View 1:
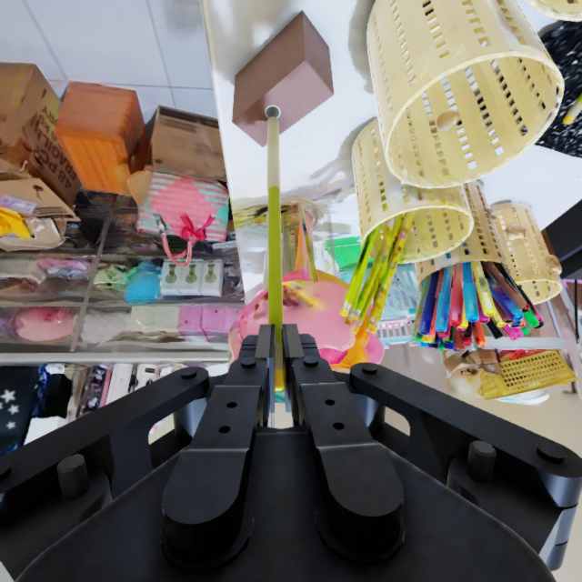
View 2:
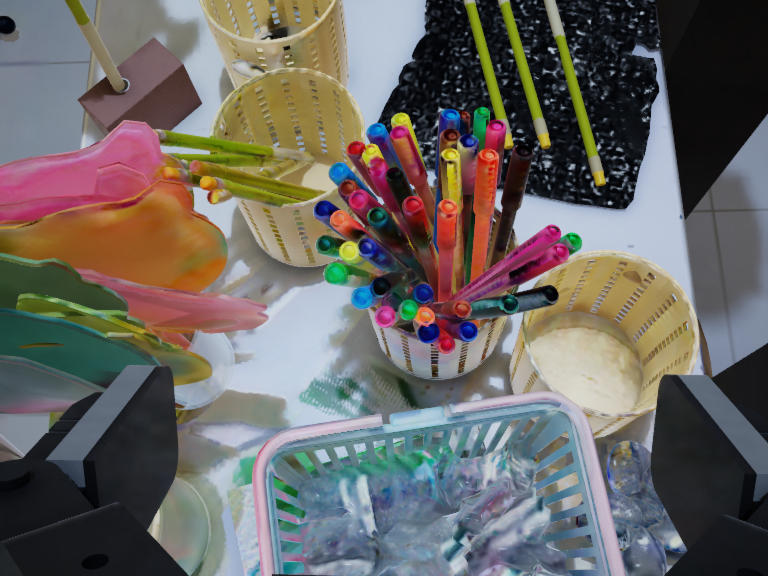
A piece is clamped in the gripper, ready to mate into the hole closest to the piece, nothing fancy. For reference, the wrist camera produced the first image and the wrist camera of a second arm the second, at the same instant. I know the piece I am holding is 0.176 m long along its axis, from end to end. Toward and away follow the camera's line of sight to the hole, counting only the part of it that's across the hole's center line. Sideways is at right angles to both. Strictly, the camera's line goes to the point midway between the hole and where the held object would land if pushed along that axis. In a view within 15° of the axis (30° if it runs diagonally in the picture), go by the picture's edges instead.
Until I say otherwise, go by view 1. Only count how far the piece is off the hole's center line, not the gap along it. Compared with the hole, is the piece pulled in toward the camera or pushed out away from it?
Pushed out

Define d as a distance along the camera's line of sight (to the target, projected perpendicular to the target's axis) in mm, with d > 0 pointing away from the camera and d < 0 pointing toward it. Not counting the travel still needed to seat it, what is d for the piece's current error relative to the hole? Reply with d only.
3.3

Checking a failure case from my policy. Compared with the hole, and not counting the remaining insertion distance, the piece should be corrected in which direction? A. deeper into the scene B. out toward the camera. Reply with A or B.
B

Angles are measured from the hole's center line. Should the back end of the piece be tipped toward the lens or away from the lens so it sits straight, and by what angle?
Away from the lens, 4.1°

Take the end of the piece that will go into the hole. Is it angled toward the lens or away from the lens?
Away from the lens
